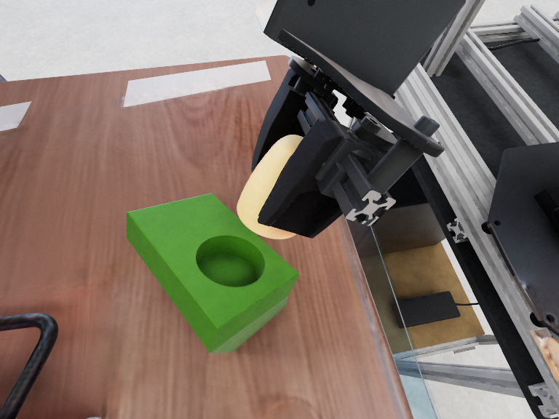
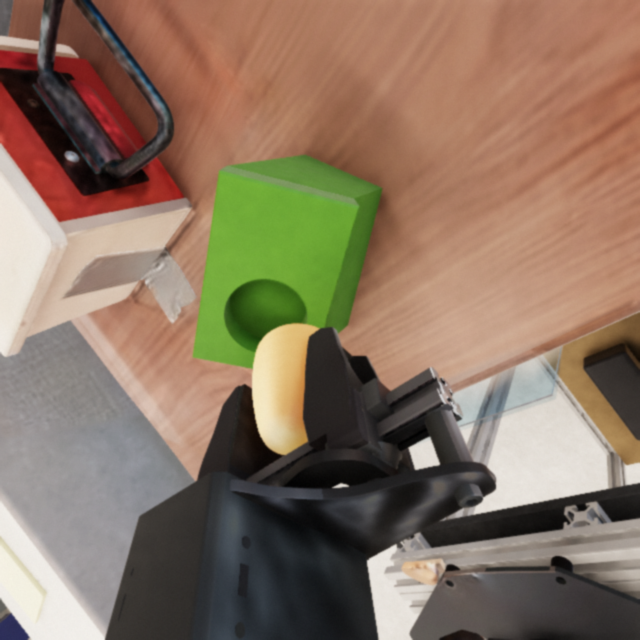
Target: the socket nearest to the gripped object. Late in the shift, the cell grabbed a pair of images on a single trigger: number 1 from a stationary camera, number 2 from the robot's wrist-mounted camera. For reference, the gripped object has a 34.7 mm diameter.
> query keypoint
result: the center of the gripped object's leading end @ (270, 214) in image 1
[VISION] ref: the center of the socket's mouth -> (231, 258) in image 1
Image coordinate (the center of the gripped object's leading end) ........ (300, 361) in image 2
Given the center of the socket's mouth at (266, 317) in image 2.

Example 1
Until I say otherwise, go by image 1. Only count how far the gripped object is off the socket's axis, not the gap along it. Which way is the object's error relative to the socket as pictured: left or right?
Right
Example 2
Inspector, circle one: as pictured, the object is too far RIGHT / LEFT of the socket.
Right
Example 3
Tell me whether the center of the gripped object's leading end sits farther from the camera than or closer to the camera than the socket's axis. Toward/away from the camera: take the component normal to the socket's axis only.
Farther
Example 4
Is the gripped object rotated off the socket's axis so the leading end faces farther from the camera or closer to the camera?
Farther
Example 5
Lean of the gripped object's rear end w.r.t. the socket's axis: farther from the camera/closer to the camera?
Closer
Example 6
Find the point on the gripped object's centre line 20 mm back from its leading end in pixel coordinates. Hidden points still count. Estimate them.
(281, 184)
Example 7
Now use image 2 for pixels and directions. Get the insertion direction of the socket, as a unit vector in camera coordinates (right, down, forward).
[-0.04, -0.43, 0.90]
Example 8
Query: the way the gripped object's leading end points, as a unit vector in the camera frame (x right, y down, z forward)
[0.06, -0.48, 0.88]
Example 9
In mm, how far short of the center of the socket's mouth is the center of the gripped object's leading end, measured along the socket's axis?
27 mm
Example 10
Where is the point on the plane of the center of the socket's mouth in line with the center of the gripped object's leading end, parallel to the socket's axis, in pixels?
(300, 330)
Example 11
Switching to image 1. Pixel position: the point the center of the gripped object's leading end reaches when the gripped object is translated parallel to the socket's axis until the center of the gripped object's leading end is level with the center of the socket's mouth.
(256, 251)
